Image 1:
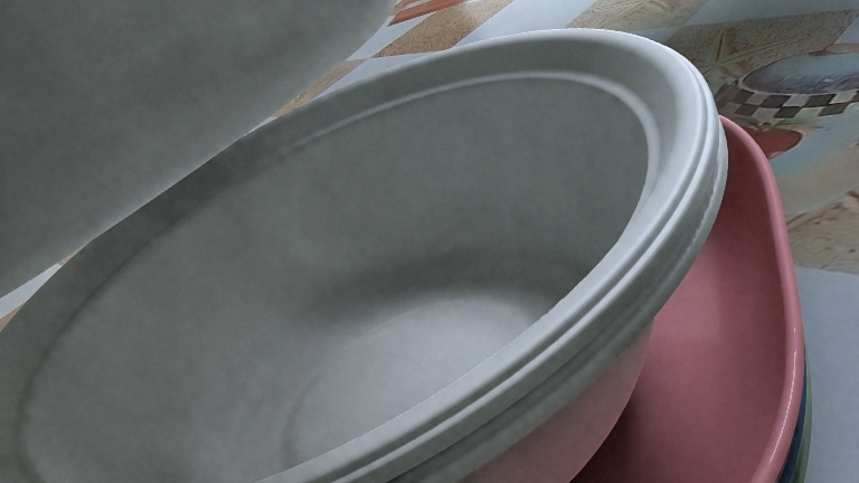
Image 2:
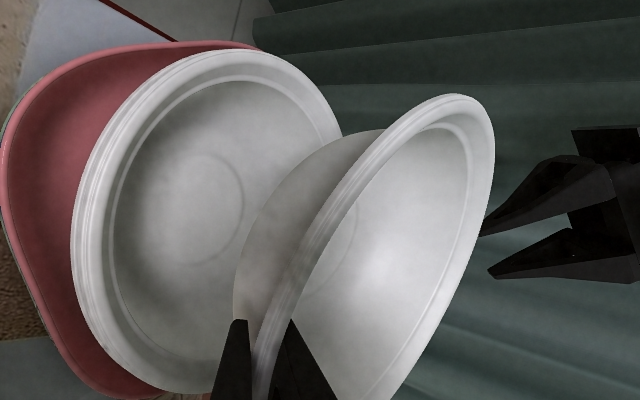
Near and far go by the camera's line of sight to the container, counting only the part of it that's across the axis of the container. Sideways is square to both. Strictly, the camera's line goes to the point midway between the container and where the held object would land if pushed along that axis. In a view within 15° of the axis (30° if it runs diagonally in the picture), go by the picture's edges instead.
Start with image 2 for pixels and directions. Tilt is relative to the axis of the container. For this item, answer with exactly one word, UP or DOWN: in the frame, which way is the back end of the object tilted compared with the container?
DOWN

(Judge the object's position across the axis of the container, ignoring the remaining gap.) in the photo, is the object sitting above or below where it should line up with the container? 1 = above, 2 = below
2

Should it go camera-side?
Yes.

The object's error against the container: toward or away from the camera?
Away

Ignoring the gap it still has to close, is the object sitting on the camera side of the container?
No
